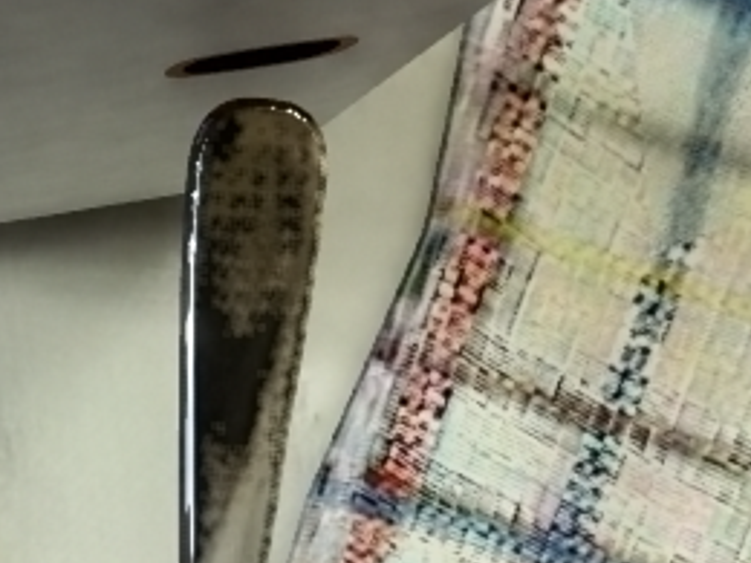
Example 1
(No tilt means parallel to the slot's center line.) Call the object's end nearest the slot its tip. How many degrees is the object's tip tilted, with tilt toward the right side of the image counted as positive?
13°

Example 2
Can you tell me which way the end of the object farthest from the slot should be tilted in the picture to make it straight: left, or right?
Right
